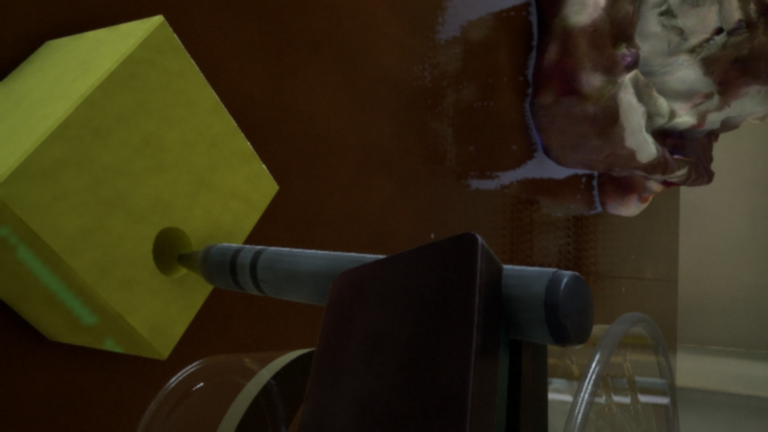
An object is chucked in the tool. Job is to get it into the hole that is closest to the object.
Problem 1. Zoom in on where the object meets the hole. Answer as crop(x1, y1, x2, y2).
crop(90, 130, 320, 360)
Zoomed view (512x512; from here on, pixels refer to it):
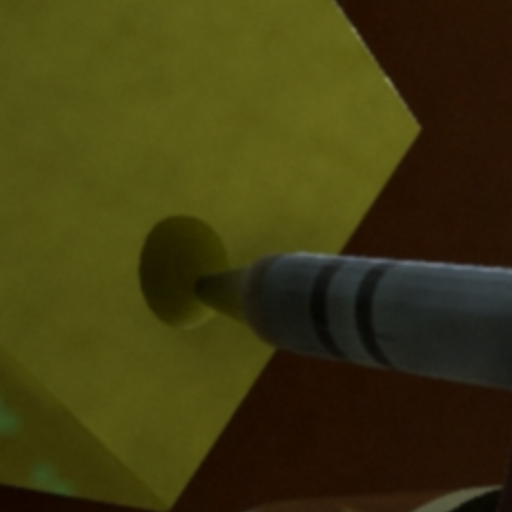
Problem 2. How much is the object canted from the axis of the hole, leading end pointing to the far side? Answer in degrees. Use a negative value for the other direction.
11
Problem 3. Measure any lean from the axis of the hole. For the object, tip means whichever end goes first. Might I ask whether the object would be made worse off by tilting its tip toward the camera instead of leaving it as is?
No
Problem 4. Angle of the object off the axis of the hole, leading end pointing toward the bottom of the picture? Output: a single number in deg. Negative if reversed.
-1
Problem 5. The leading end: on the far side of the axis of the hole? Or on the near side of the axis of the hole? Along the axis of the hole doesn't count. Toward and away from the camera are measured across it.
far side
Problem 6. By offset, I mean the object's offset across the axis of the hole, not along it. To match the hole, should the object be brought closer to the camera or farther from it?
Closer
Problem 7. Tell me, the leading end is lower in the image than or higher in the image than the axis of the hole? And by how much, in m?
lower, 0.0015 m
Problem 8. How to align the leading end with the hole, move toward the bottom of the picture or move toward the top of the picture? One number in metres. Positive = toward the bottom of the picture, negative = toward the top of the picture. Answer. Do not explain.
-0.0015
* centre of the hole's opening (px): [185, 270]
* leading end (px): [206, 289]
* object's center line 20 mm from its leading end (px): [342, 304]
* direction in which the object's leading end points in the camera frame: [-0.71, -0.01, 0.70]
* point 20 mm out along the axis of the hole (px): [361, 278]
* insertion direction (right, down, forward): [-0.84, 0.00, 0.54]
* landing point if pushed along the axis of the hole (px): [194, 289]
